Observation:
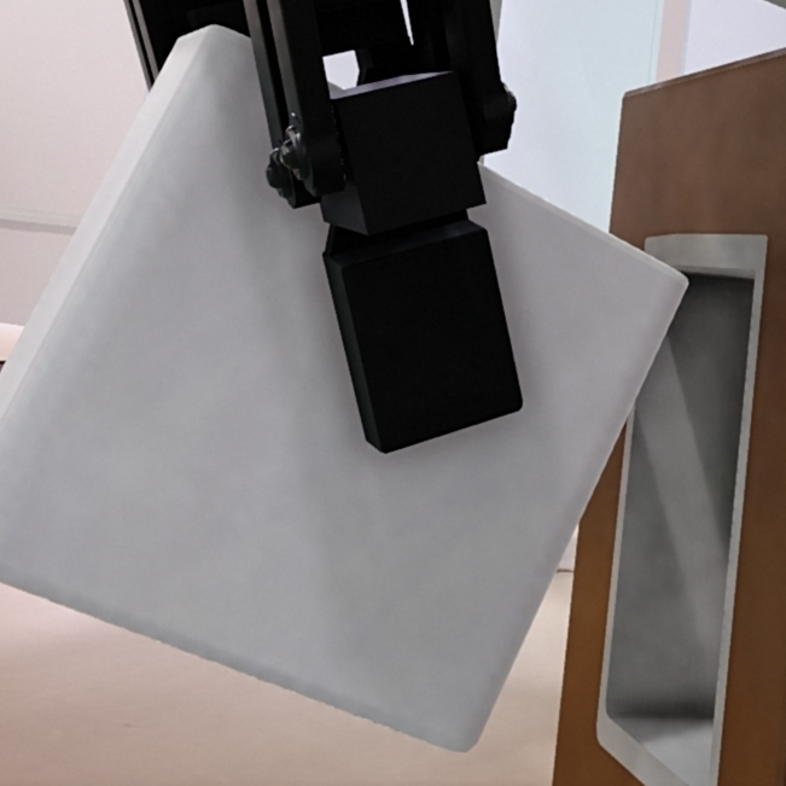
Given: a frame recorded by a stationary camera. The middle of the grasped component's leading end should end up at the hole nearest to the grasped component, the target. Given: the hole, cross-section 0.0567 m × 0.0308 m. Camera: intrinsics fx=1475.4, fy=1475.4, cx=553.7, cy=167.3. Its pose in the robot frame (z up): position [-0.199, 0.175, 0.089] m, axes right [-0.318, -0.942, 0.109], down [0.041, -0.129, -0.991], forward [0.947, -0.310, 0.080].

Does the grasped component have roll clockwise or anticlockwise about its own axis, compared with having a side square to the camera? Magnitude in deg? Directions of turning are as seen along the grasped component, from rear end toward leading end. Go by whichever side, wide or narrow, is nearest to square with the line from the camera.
clockwise, 2.6 deg
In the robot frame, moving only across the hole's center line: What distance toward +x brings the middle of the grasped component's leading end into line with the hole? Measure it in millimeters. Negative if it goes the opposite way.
-2.7
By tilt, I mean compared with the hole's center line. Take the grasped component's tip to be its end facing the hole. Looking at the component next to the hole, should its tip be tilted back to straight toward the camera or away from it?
Its tip should be tilted back toward the camera.
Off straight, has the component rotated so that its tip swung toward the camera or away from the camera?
Away from the camera
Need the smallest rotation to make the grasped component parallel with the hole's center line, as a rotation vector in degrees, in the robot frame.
[-20, 0, -5]
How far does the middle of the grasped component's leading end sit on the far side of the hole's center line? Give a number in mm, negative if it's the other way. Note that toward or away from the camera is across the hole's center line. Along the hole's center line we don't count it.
+2.5
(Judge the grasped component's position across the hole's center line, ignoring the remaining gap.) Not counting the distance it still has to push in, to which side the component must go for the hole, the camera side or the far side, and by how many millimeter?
To the camera side, 2.5 mm.
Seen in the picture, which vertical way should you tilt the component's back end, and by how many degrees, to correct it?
Down, 18.5°
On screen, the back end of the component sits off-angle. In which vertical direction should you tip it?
Down
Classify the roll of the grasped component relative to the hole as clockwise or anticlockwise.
clockwise
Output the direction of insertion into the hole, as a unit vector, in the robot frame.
[0.00, -1.00, 0.00]
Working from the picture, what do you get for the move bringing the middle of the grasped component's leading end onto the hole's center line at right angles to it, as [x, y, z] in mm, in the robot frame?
[-2.7, 0.0, -0.6]
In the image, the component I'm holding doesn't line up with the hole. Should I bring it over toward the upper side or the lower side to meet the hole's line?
lower
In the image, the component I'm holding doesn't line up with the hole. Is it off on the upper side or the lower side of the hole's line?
upper
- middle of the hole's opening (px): (674, 505)
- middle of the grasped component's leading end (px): (545, 488)
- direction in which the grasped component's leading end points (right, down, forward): [0.82, 0.45, 0.35]
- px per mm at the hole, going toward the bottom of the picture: 8.7
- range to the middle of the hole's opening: 17.8 cm
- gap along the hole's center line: 15.3 mm
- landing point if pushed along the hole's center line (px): (666, 496)
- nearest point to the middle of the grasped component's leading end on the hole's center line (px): (551, 497)
